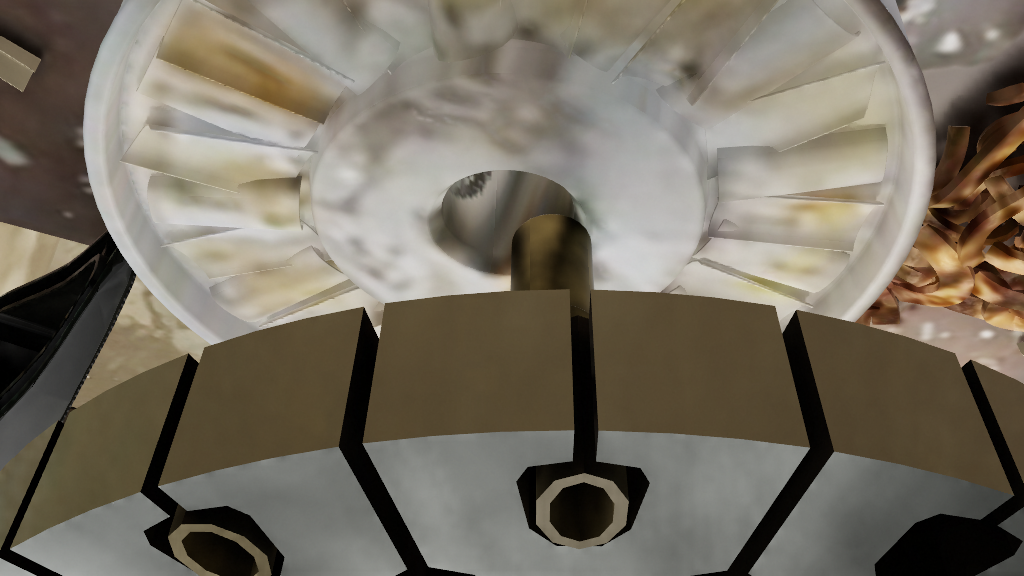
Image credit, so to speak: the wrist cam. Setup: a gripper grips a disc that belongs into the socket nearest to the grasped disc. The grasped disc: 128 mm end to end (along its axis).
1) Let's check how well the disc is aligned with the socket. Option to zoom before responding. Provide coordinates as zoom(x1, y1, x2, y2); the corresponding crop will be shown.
zoom(340, 10, 800, 470)
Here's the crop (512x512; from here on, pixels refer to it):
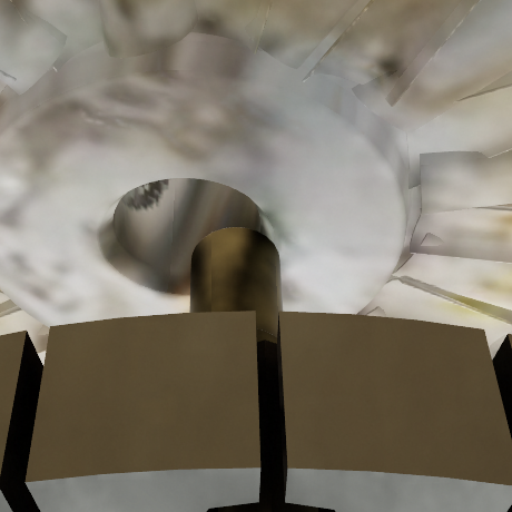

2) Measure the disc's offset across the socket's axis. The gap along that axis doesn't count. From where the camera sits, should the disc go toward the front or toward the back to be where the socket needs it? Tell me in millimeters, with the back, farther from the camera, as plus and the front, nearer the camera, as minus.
-3 mm

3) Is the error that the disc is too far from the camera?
Yes

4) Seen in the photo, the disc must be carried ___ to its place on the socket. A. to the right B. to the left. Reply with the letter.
B

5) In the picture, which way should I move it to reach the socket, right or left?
left

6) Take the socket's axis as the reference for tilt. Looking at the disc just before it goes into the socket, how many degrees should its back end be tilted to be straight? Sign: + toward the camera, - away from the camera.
-9°
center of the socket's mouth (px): (186, 240)
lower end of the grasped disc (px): (235, 260)
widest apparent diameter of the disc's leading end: 89 px
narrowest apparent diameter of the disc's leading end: 68 px
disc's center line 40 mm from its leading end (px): (238, 472)
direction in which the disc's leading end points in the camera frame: [0.02, -0.68, 0.73]
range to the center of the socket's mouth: 16.6 cm
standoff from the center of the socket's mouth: 1 mm
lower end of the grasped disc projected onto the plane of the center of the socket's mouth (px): (235, 253)
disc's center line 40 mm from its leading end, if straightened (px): (233, 501)
